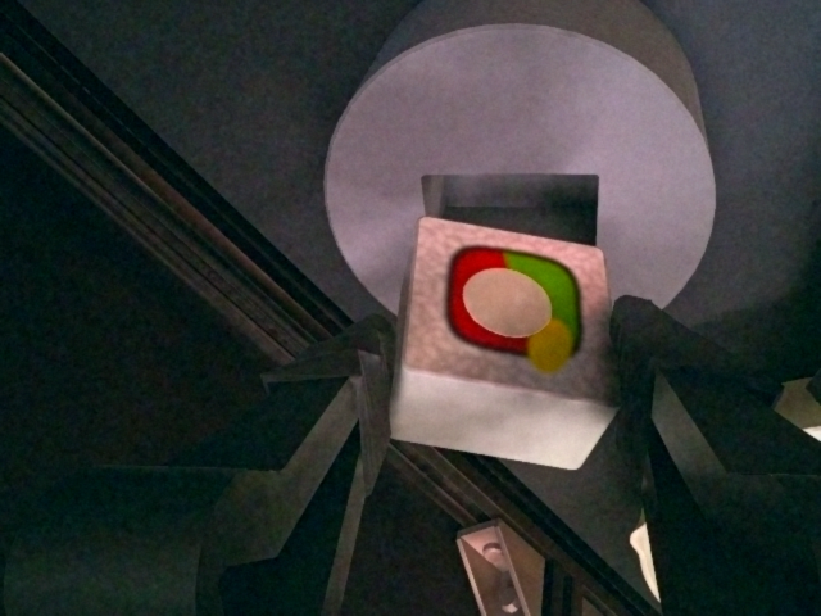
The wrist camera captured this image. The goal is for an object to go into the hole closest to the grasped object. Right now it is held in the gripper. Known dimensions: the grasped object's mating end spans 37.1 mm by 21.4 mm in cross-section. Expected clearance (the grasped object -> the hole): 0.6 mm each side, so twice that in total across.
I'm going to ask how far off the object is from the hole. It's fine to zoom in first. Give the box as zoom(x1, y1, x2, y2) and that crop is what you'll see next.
zoom(240, 100, 690, 550)
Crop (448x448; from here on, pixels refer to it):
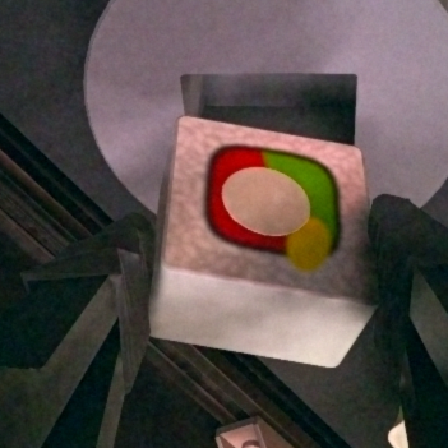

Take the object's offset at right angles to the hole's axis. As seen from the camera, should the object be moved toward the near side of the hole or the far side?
far

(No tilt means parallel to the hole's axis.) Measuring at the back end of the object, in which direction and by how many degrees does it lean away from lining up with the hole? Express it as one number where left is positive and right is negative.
-6°

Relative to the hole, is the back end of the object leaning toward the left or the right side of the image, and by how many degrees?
Toward the right side, 6 degrees

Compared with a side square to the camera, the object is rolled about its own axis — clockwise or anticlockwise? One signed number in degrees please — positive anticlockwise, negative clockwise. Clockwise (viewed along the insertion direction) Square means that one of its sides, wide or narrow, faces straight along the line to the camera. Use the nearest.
-13

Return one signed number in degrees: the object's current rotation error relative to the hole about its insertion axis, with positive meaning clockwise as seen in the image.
17

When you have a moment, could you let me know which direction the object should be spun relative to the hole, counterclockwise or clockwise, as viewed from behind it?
Counterclockwise

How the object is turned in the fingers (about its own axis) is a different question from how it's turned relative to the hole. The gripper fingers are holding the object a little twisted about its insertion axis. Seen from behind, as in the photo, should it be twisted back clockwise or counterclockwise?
Counterclockwise

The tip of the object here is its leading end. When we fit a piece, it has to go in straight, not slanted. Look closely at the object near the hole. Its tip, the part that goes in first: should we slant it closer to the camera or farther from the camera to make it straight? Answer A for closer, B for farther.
B

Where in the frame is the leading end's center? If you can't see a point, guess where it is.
(257, 165)

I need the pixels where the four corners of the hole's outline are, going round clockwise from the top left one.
(179, 73), (357, 73), (353, 159), (189, 156)

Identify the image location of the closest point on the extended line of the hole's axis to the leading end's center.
(257, 174)

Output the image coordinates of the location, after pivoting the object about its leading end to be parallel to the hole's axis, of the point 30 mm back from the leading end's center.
(238, 268)

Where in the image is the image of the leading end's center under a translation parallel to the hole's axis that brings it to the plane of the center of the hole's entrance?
(268, 108)

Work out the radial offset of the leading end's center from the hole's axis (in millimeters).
2 mm
